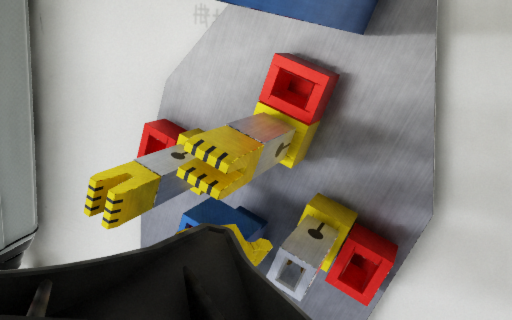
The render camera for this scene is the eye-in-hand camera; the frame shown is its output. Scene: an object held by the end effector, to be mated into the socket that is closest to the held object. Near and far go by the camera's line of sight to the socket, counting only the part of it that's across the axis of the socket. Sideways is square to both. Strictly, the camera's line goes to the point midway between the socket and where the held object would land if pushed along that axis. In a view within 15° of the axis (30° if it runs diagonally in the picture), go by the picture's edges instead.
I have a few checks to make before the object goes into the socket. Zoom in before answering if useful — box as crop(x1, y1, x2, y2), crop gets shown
crop(200, 160, 360, 320)
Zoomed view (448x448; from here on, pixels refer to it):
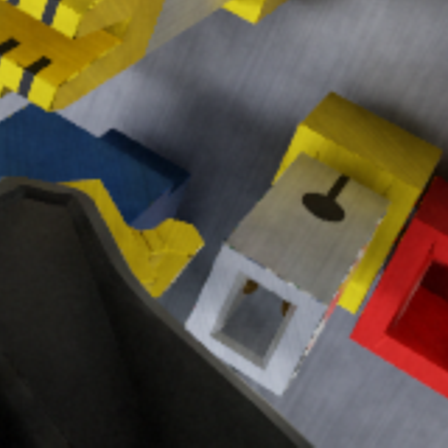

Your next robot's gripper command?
Swing the object's back end 26 degrees right, pivoting on its leading end. Turn it 13 degrees counterclockwise, as seen from its back end. Shift the object 16.5 mm right and 3.4 mm away from the camera. Then push it straight in.

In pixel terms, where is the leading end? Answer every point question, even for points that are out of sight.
(182, 254)

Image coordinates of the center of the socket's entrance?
(252, 320)

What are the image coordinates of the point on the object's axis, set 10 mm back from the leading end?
(140, 262)

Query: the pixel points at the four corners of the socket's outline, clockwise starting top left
(240, 274), (293, 306), (262, 366), (212, 334)

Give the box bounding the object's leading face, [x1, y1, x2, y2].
[157, 220, 207, 288]

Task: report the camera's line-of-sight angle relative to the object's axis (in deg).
46

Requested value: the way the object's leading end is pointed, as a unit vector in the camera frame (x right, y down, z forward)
[0.73, 0.04, 0.69]

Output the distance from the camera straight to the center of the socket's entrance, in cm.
19.6 cm

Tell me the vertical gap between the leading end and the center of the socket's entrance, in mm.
3.5

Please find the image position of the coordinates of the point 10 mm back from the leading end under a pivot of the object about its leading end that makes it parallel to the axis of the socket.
(157, 281)

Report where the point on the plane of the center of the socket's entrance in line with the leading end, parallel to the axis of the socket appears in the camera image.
(190, 246)

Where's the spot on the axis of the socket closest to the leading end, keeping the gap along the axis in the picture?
(244, 331)
